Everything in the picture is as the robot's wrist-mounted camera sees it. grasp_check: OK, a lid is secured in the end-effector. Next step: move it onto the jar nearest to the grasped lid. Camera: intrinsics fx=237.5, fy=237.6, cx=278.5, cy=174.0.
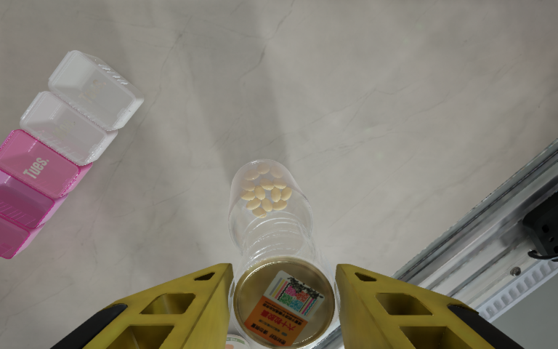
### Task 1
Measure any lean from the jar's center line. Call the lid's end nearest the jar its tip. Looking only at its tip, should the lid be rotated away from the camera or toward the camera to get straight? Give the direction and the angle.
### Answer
Toward the camera, 12°
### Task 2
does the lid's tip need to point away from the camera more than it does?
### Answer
no
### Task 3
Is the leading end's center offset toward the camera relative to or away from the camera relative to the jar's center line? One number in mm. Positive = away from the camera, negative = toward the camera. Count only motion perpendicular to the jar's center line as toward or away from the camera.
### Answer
0.1
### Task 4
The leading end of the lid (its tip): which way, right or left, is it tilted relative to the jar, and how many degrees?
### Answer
Right, 9°
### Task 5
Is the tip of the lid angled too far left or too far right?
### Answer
Too far right
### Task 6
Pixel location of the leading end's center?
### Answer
(284, 280)
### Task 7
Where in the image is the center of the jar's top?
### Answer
(280, 260)
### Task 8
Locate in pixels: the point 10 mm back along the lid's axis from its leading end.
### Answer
(283, 295)
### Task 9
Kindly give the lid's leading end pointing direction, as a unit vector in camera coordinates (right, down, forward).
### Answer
[0.04, -0.13, 0.99]
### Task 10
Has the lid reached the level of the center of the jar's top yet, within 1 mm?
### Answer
No
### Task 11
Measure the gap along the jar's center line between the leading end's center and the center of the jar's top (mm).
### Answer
12.3
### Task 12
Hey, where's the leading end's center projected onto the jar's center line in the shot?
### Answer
(285, 279)
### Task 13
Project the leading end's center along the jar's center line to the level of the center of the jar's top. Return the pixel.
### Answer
(279, 260)
